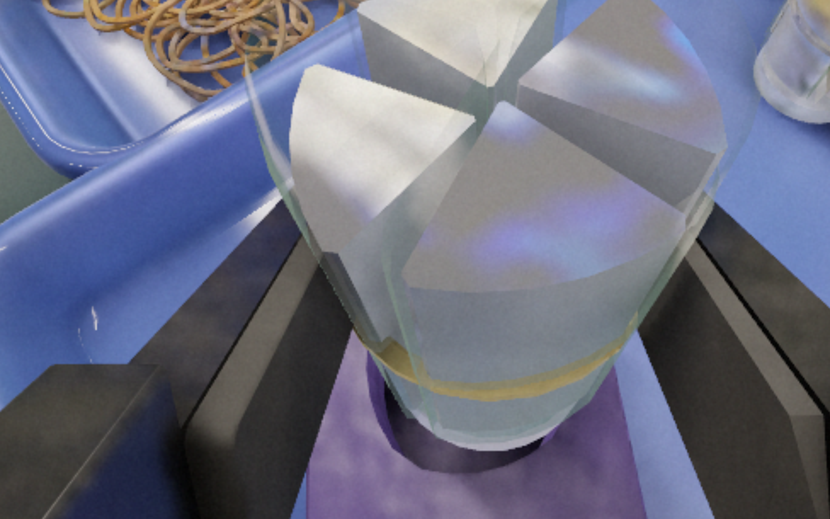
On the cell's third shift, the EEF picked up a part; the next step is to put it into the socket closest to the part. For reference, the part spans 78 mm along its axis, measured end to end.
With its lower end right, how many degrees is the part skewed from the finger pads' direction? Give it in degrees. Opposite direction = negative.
-0.1
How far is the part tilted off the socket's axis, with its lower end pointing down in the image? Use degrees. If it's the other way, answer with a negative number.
6.7
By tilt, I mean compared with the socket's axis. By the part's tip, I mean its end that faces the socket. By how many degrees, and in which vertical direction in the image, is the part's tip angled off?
6.7° down
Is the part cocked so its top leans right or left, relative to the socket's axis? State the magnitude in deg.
left, 1.0 deg
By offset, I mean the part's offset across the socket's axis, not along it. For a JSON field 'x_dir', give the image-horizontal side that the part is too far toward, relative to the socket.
right
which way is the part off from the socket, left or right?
right
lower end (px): x=489, y=347
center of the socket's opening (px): x=468, y=361
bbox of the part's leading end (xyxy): [391, 260, 587, 452]
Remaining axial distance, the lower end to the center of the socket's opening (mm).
Unclear when looking along the axis: about 6 to 20 mm. A side view would settle it.
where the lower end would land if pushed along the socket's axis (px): x=488, y=358
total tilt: 6.8 deg
